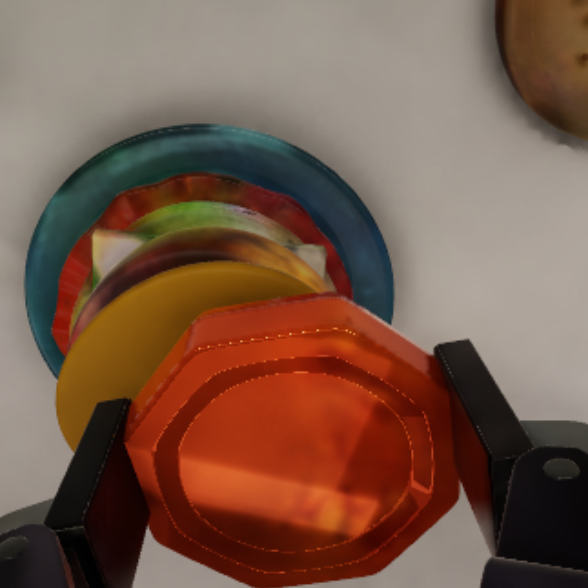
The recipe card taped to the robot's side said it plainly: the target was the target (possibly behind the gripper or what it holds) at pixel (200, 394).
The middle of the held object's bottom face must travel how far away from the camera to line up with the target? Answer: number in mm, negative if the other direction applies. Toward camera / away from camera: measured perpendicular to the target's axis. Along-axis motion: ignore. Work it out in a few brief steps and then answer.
Leading end at (293, 425), target at (200, 394)
Gap along the axis ≈ 12.7 mm
Pushed straight on, it lands at (291, 390)
Its miss has a component of 7.6 px closer to the camera
Scale that way ≈ 3.63 px/mm
Offset = 7.6 / 3.63 = 2.1 mm
Final answer: 2.1
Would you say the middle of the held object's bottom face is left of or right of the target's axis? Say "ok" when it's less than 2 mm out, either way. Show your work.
Leading end at (293, 425), target at (200, 394)
Gap along the axis ≈ 12.7 mm
Pushed straight on, it lands at (291, 390)
Its miss has a component of 90.9 px right
Scale that way ≈ 4.44 px/mm
Offset = 90.9 / 4.44 = 20.5 mm
Final answer: Right
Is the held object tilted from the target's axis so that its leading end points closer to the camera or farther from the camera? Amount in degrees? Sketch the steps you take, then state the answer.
If it were straight, the held object would be seen about 38° from end-on
It's seen about 38° from end-on
Its back end leans 38 - 38 = 0°
Final answer: 0°
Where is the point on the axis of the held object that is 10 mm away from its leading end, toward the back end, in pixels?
(295, 457)
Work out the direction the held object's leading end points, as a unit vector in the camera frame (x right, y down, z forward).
[-0.03, -0.48, 0.88]
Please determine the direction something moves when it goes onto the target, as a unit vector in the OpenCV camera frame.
[-0.03, -0.49, 0.87]
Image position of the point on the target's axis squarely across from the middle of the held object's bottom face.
(194, 430)
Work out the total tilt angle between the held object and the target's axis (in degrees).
0
